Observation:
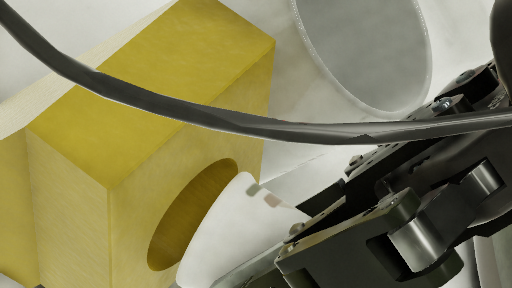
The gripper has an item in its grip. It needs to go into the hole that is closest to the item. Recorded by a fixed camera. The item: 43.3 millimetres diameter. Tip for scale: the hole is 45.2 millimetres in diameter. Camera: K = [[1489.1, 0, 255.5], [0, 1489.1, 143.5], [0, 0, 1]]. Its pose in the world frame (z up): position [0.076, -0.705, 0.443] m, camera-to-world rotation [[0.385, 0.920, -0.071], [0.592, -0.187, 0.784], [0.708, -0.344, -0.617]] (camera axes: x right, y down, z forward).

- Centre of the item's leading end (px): [210, 227]
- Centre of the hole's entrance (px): [193, 215]
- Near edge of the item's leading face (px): [202, 219]
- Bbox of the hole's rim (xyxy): [146, 157, 237, 271]
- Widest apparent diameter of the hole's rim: 137 px
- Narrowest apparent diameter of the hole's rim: 47 px
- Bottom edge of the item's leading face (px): [176, 283]
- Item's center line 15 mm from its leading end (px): [249, 250]
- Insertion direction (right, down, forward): [-0.76, -0.55, 0.34]
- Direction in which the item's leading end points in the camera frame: [-0.85, -0.50, 0.16]
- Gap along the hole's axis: 7.2 mm
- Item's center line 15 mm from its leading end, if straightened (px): [245, 253]
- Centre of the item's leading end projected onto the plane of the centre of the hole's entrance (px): [194, 214]
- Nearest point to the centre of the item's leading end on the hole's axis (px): [209, 227]
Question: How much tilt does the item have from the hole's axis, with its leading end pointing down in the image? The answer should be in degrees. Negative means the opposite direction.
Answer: 5.7
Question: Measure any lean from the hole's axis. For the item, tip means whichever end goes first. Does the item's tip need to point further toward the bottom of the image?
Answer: No
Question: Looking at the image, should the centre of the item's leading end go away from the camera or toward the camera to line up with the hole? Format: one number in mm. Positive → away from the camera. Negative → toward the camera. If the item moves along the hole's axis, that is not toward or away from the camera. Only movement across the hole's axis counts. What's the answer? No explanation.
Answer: -0.6
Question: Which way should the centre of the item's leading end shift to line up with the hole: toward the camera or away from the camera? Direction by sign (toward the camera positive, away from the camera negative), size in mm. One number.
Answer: 0.6
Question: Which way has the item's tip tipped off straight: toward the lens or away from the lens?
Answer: Toward the lens, by 10.2°.
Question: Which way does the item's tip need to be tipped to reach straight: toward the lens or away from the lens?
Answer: Away from the lens, by 10.2°.
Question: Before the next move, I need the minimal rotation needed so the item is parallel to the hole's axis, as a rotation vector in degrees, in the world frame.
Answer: [7, -1, -10]
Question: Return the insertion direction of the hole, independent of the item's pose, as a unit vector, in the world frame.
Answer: [-0.82, -0.08, -0.56]
